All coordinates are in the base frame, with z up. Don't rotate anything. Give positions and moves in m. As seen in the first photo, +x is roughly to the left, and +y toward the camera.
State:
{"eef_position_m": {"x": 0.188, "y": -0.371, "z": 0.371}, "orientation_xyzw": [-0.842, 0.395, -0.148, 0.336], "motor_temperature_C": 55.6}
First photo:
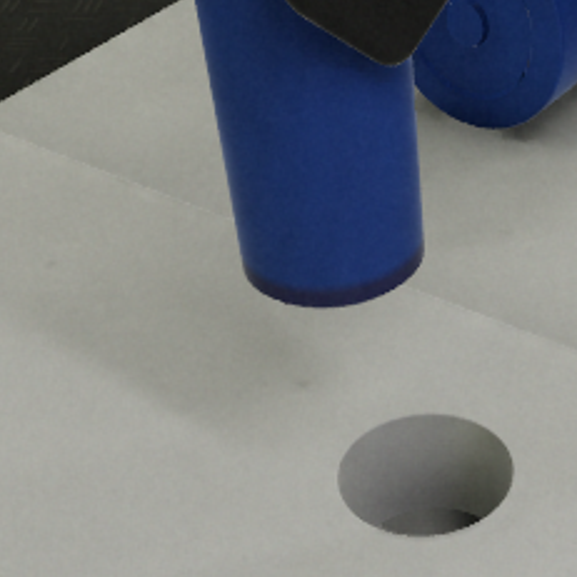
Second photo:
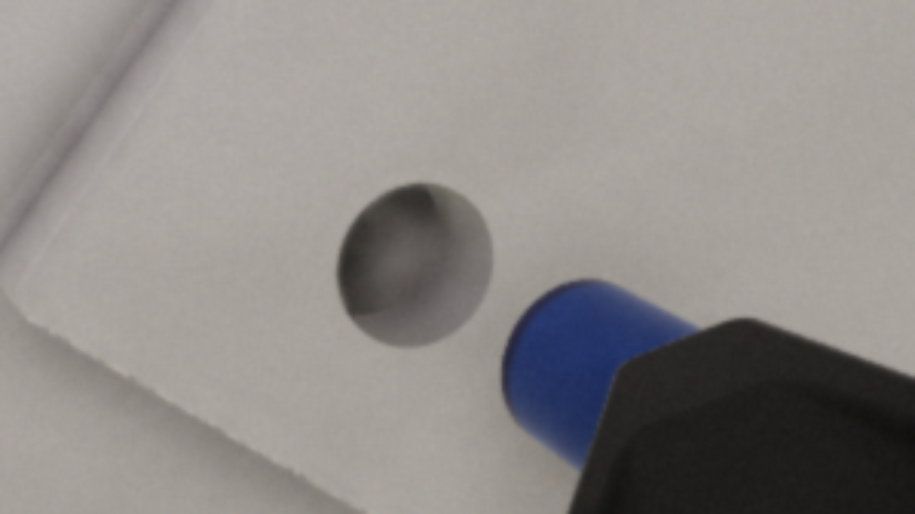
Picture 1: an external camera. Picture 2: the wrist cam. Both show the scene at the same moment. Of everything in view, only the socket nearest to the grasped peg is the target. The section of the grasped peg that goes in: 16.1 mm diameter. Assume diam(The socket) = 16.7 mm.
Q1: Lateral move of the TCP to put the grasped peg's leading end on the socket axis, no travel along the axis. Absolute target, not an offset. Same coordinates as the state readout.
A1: {"x": 0.181, "y": -0.366, "z": 0.371}
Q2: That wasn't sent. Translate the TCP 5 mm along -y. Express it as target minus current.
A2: {"x": 0.000, "y": -0.005, "z": 0.000}
